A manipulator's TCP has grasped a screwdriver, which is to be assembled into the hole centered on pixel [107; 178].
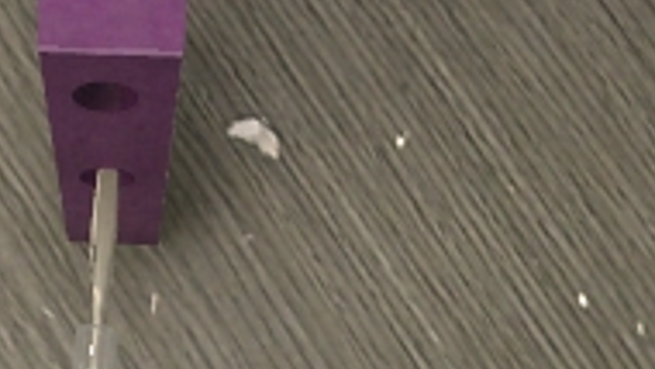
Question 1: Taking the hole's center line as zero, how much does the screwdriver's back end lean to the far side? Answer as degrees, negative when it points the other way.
1.1

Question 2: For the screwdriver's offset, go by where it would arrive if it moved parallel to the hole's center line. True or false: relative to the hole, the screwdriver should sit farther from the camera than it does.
True

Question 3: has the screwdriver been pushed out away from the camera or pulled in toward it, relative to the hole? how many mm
pulled in toward the camera, 10 mm

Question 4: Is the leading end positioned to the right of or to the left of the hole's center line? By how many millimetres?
0 mm
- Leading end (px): (108, 170)
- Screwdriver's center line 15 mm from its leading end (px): (101, 273)
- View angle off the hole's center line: 69.0°
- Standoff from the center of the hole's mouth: 3 mm
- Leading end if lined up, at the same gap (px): (106, 194)
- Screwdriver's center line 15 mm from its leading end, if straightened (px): (103, 272)
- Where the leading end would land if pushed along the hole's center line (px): (109, 152)
